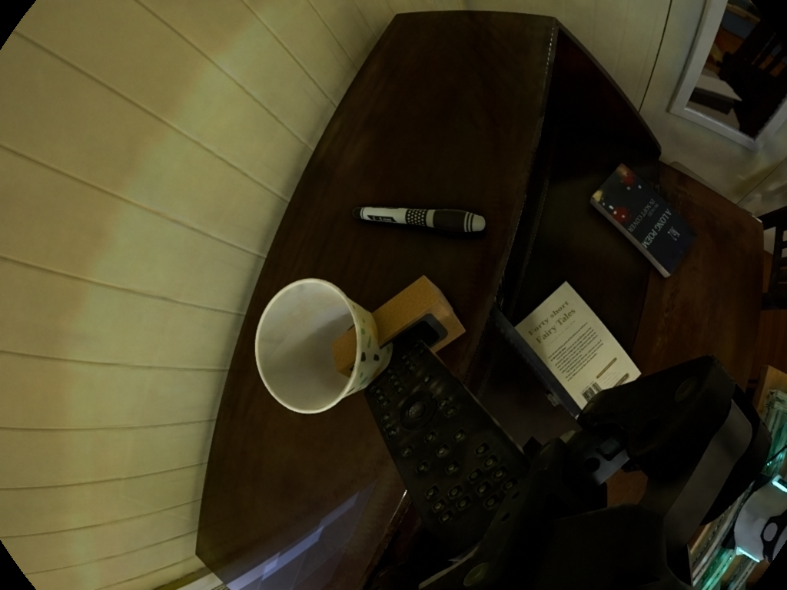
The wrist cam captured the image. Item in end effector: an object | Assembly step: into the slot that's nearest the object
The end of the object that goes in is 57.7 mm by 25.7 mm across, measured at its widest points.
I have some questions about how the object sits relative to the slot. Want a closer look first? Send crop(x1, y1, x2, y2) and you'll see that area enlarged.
crop(270, 240, 620, 590)
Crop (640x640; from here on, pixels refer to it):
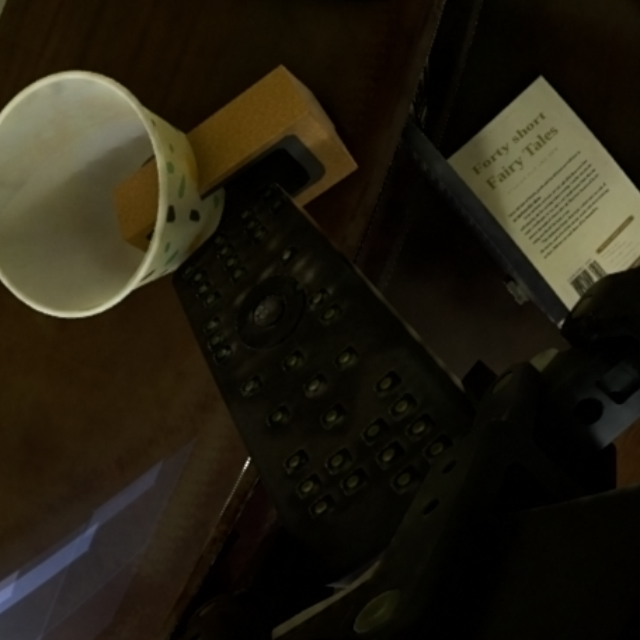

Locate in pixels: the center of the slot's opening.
(238, 204)

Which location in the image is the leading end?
(235, 241)

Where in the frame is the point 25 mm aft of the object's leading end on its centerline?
(258, 276)

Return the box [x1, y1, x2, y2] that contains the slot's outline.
[158, 145, 314, 255]

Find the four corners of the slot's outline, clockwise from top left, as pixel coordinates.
(158, 230), (281, 145), (314, 178), (200, 255)

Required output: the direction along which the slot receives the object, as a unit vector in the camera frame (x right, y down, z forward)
[-0.29, -0.62, 0.73]

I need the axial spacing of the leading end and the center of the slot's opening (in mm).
14.4 mm

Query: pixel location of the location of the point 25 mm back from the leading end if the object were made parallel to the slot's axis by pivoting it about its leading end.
(255, 291)

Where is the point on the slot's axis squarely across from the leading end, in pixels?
(249, 231)

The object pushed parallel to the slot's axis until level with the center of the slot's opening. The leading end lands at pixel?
(225, 215)

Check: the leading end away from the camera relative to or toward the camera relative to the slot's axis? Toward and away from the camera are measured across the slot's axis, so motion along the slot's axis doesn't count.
away

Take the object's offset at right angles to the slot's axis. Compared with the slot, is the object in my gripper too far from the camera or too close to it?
It's too far from the camera.

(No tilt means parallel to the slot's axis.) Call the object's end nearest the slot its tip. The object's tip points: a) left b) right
a

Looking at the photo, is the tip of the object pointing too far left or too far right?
It's pointing too far left.

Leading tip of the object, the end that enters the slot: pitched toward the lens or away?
Away

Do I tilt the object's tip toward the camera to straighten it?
Yes.

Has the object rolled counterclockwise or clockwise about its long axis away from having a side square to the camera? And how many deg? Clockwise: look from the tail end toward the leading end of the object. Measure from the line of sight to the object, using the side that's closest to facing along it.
counterclockwise, 15°
